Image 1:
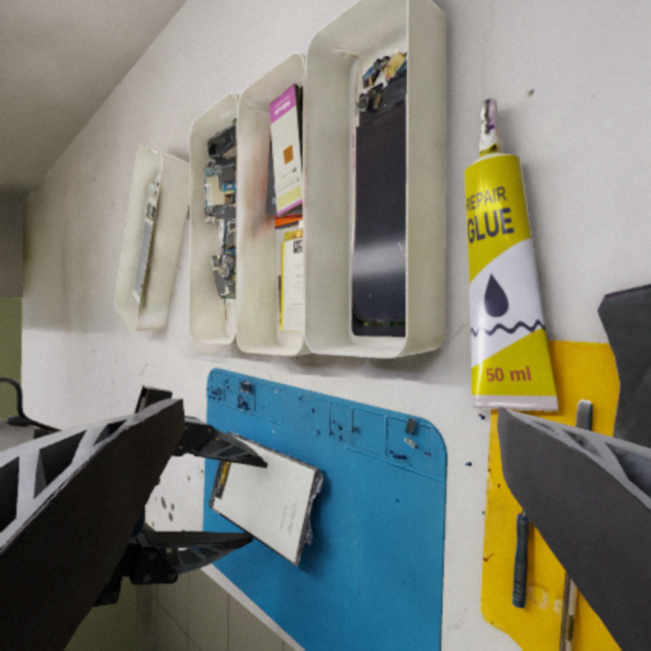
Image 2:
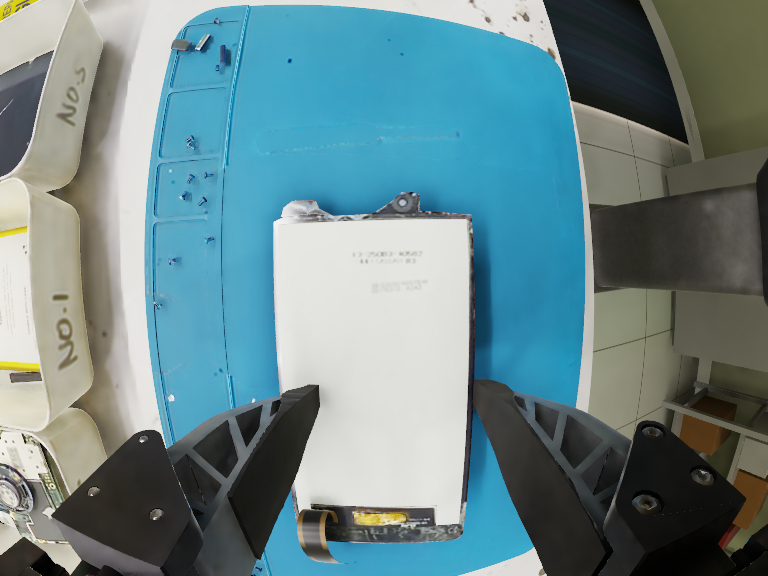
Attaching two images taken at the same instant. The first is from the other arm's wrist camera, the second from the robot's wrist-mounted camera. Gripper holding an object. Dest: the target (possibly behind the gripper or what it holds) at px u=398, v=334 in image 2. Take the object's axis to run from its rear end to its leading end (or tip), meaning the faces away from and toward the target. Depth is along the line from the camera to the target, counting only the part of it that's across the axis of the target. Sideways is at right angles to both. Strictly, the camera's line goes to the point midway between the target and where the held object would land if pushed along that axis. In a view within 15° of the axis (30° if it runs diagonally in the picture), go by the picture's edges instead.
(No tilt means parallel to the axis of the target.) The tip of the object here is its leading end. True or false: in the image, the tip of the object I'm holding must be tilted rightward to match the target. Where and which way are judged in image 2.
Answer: False

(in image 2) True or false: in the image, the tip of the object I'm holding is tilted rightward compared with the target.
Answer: True

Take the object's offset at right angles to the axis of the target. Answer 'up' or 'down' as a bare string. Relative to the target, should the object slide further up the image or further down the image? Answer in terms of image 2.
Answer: up

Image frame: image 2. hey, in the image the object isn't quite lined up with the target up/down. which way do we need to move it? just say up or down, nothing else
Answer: up

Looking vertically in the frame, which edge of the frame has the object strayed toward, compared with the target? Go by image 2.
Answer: The bottom edge

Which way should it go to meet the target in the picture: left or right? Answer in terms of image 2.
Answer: Right

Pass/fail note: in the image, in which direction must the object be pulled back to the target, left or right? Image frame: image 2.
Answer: Right
